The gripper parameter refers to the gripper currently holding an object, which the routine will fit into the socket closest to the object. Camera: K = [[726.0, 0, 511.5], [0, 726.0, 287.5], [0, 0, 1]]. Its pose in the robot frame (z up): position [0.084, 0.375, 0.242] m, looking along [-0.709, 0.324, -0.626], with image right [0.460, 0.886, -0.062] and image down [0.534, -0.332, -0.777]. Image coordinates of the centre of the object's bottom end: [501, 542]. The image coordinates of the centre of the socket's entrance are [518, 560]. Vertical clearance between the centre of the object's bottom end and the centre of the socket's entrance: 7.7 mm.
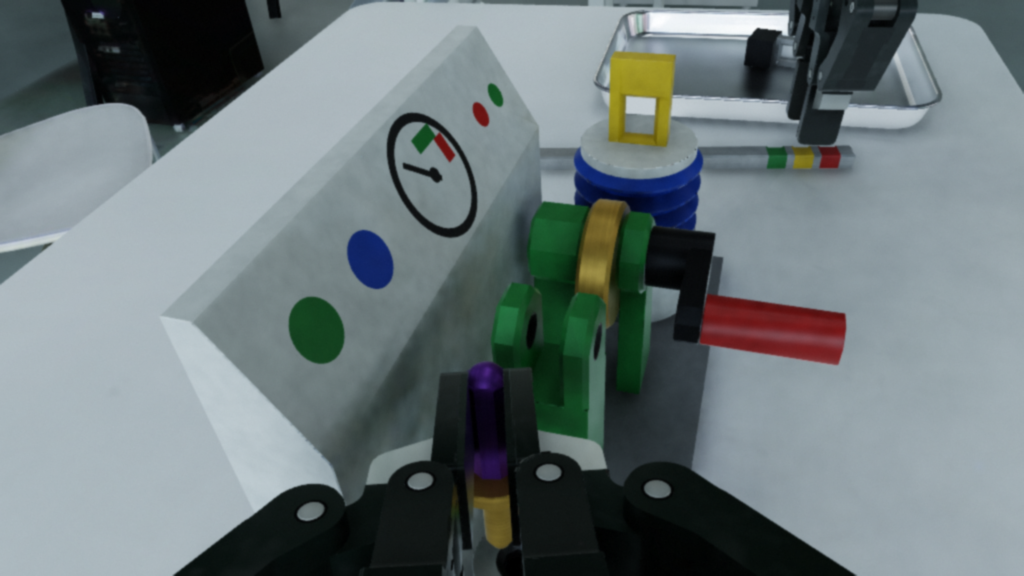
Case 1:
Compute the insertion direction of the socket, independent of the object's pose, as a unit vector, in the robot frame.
[0.00, 0.00, -1.00]
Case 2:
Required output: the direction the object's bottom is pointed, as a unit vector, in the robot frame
[0.16, -0.08, -0.98]
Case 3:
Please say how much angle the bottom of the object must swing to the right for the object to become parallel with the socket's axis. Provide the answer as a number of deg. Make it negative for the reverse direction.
1
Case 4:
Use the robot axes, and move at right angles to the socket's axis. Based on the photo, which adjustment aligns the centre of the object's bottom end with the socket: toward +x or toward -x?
+x
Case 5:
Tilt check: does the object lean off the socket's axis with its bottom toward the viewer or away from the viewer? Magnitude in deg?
Toward, 10°
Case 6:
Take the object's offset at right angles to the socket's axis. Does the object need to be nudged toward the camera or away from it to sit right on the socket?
Toward it
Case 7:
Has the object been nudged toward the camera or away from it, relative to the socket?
Away from it
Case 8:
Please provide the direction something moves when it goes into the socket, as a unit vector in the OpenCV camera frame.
[0.06, 0.78, 0.63]
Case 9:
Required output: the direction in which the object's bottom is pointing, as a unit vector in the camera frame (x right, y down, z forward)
[0.06, 0.88, 0.48]
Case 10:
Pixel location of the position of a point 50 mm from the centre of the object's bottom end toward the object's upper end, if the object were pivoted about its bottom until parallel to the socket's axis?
[485, 420]
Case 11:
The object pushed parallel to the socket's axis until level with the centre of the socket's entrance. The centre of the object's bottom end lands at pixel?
[503, 557]
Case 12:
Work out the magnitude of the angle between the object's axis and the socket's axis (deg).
10°
